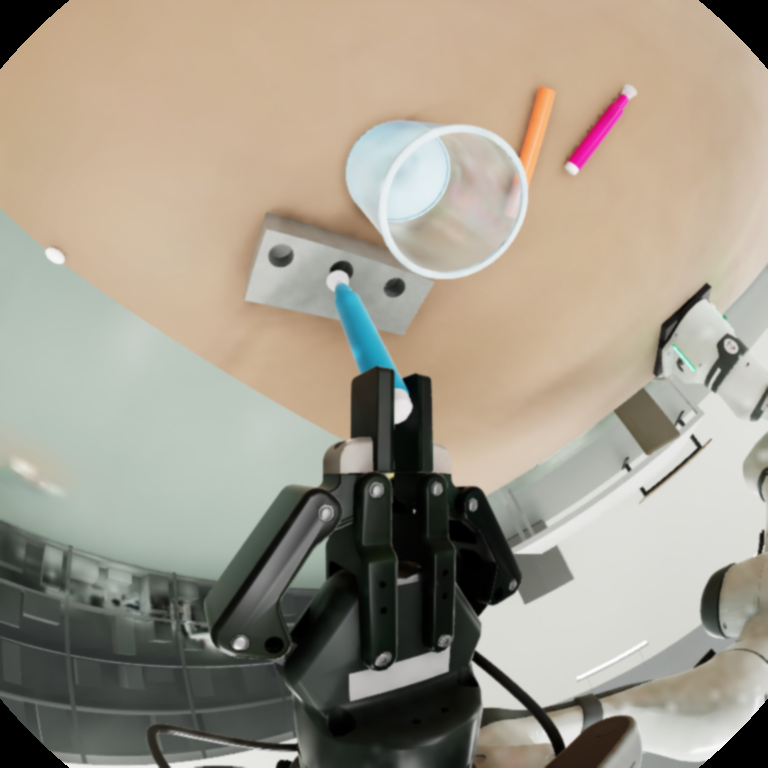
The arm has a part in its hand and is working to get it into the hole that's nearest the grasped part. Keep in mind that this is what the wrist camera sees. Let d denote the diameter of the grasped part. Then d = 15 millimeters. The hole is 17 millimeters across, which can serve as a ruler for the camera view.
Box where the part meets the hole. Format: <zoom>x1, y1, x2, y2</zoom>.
<zoom>280, 230, 380, 330</zoom>
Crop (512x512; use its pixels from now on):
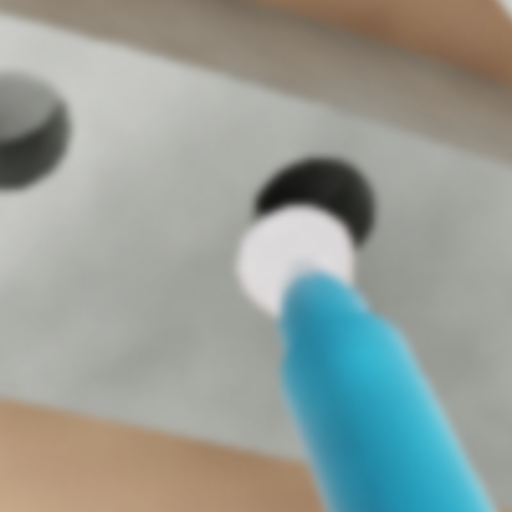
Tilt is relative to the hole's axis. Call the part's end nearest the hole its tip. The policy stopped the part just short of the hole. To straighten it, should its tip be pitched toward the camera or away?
Its tip should be pitched toward the camera.
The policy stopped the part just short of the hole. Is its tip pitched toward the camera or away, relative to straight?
Its tip is pitched away from the camera.
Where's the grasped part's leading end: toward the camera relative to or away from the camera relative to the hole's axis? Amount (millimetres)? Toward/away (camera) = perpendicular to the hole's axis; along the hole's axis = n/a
Toward, 2.7 mm
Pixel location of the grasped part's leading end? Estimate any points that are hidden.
(293, 254)
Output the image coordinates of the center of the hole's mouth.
(314, 214)
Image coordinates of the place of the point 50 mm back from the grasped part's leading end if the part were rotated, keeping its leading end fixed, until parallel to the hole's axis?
(379, 467)
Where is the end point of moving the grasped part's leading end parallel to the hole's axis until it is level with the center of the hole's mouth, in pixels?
(275, 212)
